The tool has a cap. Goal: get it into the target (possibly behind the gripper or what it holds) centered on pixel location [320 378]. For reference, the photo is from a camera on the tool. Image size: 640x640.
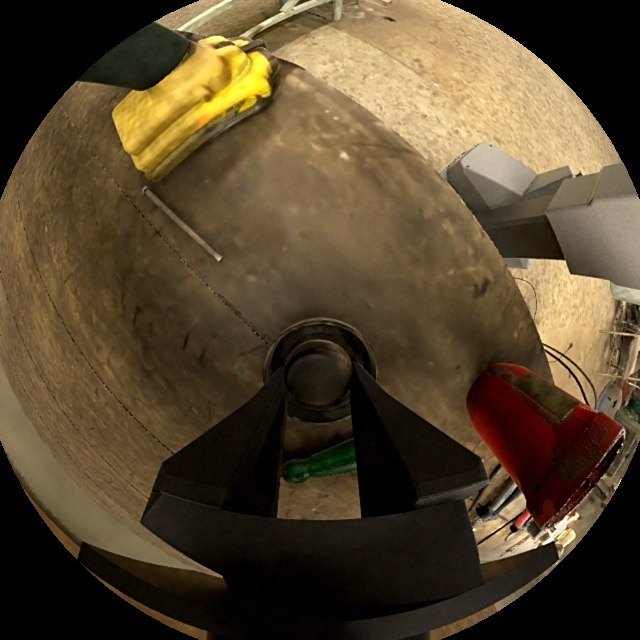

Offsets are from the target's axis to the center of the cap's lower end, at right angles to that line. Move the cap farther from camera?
Yes
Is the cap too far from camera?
No
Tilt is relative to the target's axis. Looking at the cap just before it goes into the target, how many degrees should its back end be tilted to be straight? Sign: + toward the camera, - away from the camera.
+9°
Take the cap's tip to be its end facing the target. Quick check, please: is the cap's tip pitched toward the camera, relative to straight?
Yes
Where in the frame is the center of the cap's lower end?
[318, 368]
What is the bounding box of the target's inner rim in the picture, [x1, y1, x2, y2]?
[265, 324, 375, 422]
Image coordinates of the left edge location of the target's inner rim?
[265, 377]
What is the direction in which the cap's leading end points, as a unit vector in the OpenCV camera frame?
[0.00, -0.37, 0.93]
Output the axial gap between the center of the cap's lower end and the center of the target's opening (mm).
7 mm
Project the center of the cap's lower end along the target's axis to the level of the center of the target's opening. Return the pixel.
[318, 362]
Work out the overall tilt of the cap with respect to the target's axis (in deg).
9°
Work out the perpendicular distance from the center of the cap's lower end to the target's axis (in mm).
9 mm
